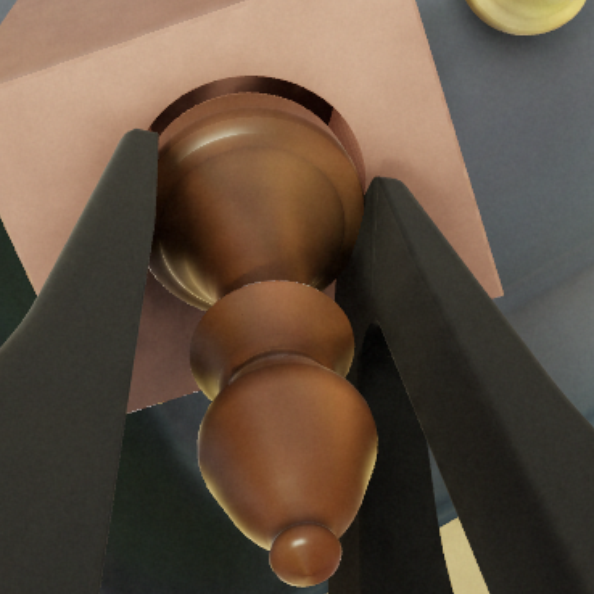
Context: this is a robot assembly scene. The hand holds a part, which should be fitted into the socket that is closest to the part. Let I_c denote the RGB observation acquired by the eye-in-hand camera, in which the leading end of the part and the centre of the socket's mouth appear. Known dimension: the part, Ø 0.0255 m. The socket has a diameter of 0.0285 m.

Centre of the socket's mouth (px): [248, 185]
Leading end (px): [245, 184]
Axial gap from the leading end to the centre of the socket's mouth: 3.3 mm
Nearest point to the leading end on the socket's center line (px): [250, 199]
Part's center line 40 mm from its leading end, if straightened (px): [269, 440]
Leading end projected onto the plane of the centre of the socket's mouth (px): [243, 171]
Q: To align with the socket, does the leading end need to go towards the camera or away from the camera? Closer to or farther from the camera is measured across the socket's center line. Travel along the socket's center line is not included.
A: Away
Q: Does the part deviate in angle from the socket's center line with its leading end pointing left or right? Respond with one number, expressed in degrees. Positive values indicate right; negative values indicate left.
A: -2
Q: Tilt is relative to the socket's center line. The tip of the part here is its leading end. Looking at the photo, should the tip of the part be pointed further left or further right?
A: It should be pointed further right.
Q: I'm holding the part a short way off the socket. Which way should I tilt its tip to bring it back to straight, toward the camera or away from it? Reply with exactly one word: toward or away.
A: away
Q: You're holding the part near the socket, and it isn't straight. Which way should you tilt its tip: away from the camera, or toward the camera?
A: away
